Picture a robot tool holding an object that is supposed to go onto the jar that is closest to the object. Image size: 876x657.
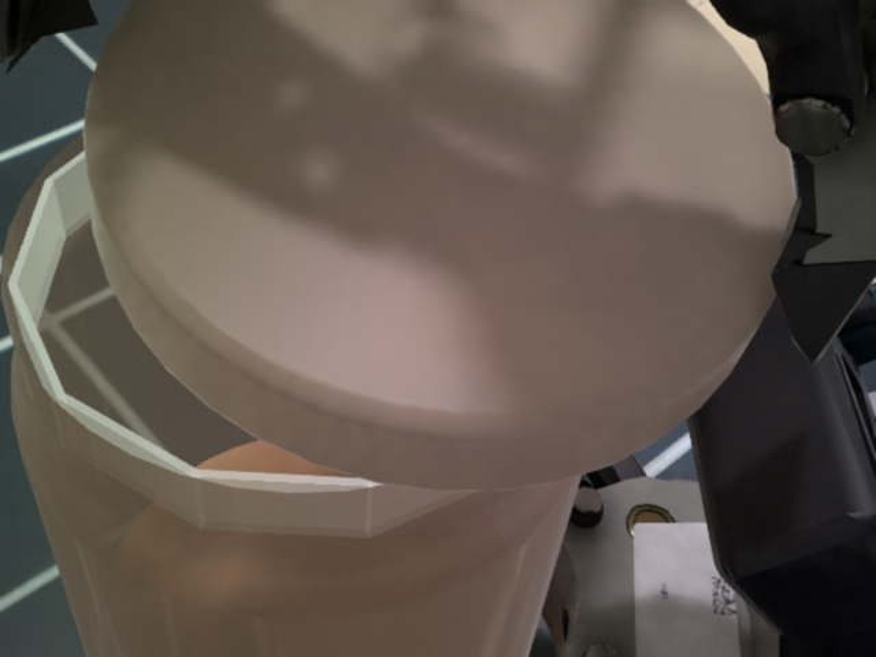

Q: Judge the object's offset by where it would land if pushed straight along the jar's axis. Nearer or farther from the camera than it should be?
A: nearer
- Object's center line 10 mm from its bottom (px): (447, 152)
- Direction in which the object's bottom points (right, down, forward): [-0.15, 0.55, 0.82]
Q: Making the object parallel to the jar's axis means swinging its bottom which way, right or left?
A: Right
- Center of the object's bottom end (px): (437, 195)
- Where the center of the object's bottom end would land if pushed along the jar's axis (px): (430, 265)
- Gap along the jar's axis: 16 mm
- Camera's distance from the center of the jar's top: 20.0 cm
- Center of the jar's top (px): (314, 249)
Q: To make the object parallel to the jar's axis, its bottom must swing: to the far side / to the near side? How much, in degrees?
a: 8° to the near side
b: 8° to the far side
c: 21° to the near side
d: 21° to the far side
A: a
